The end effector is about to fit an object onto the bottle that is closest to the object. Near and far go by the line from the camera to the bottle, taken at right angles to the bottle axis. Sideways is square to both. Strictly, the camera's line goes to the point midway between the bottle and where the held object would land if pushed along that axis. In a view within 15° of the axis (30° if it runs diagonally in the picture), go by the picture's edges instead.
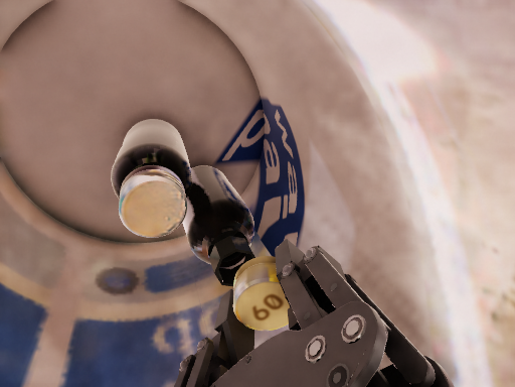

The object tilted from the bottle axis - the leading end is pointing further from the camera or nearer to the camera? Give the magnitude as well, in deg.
8 degrees further

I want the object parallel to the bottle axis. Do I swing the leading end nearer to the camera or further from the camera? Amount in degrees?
8 degrees nearer

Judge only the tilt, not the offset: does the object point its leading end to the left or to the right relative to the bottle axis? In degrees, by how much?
16 degrees right

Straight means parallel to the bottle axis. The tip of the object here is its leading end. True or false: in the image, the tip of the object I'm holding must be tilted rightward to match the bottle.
False

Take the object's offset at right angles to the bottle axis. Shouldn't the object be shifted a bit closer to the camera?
No

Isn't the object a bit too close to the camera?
Yes
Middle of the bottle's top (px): [236, 268]
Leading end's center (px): [265, 281]
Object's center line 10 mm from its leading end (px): [266, 296]
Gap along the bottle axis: 21 mm
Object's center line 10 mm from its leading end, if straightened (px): [273, 296]
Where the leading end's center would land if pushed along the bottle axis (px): [251, 255]
